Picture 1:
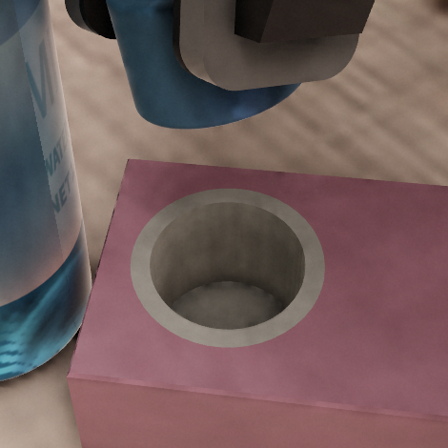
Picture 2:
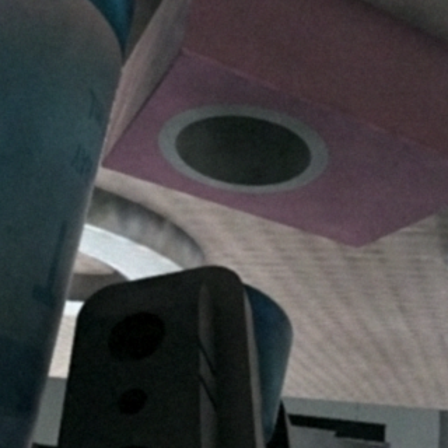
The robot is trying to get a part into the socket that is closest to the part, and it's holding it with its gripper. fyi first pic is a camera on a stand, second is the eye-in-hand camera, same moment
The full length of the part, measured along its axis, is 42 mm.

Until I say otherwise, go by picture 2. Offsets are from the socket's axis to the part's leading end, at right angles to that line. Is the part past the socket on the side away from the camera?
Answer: No

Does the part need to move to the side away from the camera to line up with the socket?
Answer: Yes

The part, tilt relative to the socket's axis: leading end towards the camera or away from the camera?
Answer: Away

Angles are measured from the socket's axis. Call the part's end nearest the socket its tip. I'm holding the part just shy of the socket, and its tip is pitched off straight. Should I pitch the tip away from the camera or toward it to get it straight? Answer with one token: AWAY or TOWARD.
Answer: TOWARD

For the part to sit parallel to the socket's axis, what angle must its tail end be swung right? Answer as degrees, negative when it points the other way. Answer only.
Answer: +7

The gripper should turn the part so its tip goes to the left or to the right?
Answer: So the tip goes to the left.
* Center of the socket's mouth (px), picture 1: (227, 262)
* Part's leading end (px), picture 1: (221, 88)
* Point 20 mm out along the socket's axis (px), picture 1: (227, 171)
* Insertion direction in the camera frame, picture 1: [0.03, 0.68, 0.73]
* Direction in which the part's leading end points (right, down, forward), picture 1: [0.23, 0.84, 0.49]
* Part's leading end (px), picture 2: (219, 319)
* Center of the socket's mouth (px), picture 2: (242, 154)
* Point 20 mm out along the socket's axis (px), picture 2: (227, 257)
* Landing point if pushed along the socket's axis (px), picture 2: (244, 143)
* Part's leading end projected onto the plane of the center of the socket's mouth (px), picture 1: (221, 243)

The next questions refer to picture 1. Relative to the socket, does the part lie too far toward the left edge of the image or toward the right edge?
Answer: It lies too far toward the left edge.

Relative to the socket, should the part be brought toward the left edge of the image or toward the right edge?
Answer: It should be brought toward the right edge.

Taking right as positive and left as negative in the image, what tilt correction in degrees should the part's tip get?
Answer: -12°
